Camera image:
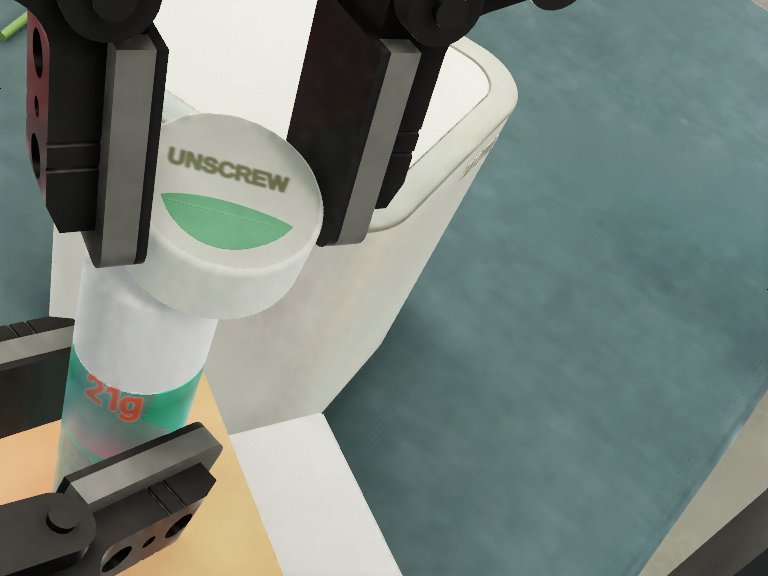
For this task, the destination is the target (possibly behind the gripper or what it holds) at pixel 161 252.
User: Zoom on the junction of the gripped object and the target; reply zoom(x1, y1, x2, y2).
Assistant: zoom(0, 80, 420, 500)
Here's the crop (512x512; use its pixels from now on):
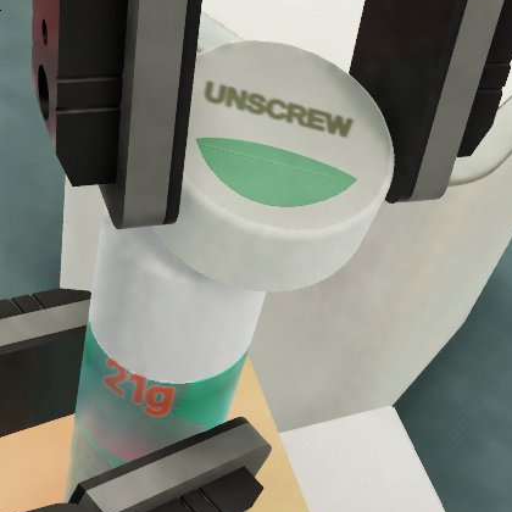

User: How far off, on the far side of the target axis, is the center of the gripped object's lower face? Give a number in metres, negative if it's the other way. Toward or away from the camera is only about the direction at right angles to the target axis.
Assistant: 0.0013

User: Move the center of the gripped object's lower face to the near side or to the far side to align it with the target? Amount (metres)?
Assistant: Near side, 0.0013 m

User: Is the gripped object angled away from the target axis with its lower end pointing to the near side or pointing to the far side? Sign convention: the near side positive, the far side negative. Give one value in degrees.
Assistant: -9.0

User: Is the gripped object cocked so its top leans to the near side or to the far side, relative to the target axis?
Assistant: Near side
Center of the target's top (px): [196, 210]
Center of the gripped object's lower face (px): [256, 190]
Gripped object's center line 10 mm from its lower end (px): [273, 149]
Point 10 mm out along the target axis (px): [207, 159]
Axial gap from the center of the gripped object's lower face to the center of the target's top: 0.0050 m
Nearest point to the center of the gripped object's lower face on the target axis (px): [202, 185]
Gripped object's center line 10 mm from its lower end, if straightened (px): [269, 138]
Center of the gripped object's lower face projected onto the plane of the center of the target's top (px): [249, 215]
